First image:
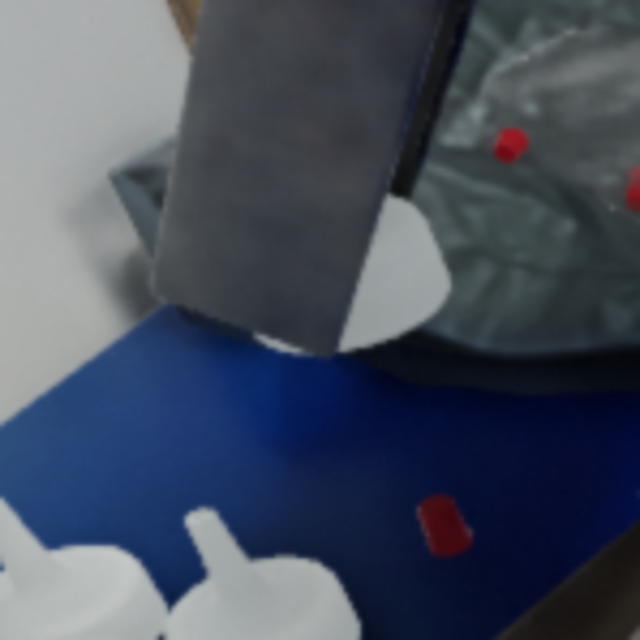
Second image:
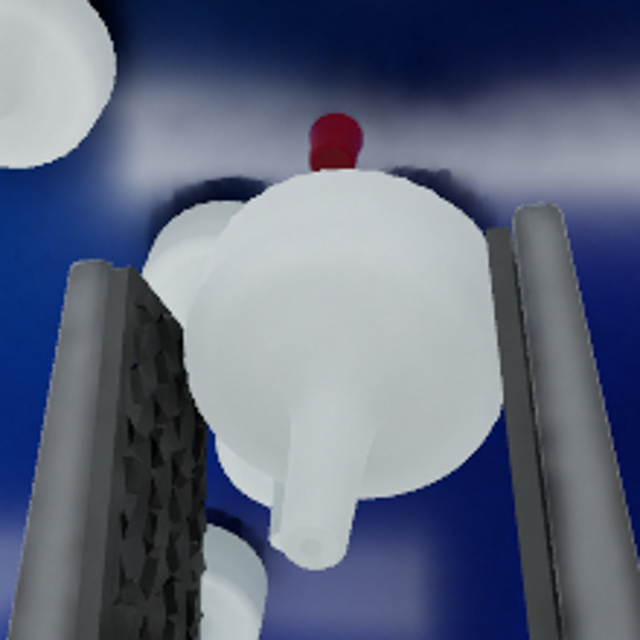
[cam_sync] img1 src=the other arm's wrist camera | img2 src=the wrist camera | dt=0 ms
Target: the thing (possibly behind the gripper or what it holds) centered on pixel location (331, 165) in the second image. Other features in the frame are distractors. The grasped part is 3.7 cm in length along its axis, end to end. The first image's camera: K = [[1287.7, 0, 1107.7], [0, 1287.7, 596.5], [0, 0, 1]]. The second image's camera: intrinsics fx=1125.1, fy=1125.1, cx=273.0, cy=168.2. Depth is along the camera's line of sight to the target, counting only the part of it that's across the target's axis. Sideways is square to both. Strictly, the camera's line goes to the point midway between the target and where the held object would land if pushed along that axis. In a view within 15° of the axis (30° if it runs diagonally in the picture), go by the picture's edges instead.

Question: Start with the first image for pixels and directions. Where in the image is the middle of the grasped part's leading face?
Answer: (353, 302)

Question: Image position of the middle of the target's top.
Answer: (435, 504)

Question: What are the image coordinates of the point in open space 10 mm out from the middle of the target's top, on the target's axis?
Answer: (417, 463)

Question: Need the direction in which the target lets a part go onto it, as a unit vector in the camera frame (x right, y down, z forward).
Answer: [-0.02, 0.74, 0.67]

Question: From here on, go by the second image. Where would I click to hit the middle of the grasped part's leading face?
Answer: (353, 304)

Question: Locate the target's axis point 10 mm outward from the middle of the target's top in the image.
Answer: (326, 197)

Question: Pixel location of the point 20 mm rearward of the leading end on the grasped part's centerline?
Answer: (334, 415)

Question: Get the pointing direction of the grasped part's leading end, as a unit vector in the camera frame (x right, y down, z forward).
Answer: [0.15, -0.41, 0.90]

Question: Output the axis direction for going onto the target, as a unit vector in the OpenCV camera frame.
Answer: [0.11, -0.44, 0.89]

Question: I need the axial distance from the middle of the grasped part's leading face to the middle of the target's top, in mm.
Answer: 41.6

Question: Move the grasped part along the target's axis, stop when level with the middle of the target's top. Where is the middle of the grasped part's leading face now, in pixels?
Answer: (367, 145)

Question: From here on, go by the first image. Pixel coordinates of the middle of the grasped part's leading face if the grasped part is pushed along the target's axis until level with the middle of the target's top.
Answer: (430, 487)

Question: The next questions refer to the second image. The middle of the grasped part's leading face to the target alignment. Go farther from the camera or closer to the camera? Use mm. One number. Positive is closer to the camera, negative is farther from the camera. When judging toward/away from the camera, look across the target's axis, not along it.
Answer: -3.8

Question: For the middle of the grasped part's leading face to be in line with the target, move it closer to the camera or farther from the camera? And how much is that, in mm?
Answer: 3.8 mm farther

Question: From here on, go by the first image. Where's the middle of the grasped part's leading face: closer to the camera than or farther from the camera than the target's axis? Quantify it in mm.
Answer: 6.1 mm farther

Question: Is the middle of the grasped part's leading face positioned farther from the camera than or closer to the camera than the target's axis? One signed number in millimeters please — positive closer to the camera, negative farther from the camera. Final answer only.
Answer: -6.1

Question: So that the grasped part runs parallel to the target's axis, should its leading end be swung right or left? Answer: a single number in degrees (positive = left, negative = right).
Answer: 2

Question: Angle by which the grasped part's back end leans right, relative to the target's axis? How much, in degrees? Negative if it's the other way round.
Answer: -2

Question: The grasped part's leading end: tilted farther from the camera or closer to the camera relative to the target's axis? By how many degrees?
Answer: 1 deg farther
